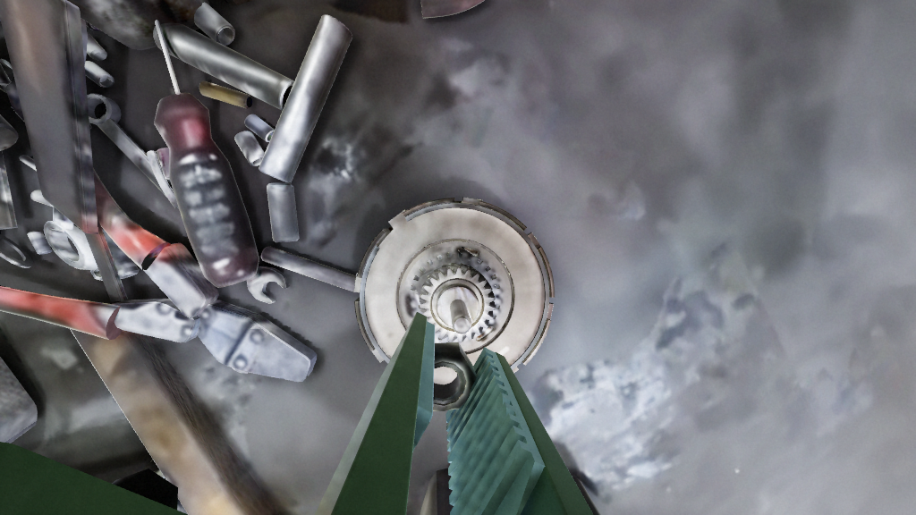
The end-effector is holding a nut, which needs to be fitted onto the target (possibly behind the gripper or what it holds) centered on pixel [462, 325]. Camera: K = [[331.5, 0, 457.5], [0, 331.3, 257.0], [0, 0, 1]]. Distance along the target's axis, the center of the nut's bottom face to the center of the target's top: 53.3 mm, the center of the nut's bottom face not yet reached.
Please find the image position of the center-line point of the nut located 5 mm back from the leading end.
(443, 377)
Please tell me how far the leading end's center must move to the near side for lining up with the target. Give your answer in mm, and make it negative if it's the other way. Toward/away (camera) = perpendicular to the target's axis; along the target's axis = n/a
-3.8
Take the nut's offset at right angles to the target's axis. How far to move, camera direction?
3.8 mm away from the camera.
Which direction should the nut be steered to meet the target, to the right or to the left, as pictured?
It should be steered to the right.
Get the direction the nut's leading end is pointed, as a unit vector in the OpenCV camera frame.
[-0.07, -0.11, 0.99]
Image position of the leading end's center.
(442, 370)
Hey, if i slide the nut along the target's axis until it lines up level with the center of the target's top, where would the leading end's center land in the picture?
(441, 319)
